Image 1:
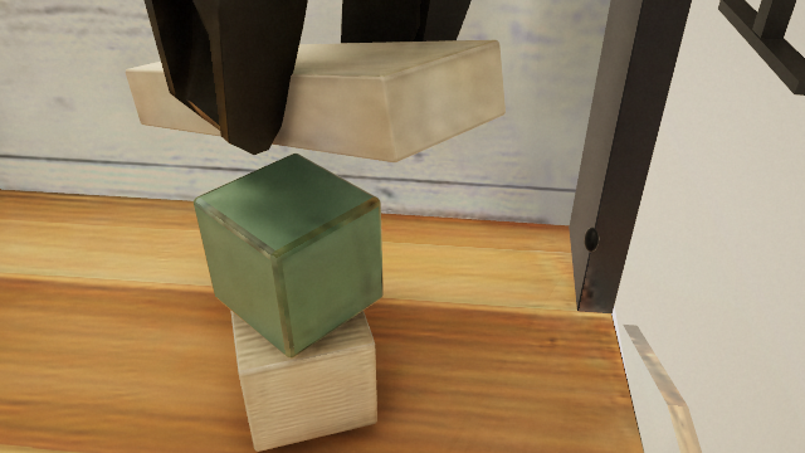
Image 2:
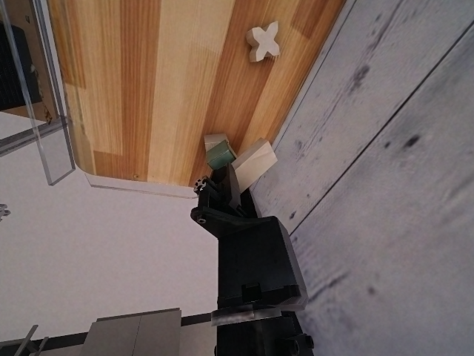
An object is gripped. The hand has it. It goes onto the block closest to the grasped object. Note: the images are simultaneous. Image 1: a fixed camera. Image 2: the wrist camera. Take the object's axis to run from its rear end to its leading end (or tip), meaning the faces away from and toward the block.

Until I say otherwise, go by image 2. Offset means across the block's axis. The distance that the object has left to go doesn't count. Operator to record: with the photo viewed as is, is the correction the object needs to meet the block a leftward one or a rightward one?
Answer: Leftward
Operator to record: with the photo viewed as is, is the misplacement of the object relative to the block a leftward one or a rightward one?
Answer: Rightward
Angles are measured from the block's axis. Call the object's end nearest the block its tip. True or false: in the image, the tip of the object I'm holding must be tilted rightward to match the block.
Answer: True
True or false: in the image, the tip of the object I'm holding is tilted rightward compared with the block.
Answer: False
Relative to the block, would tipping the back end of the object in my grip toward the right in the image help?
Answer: No
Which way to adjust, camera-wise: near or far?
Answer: Near.
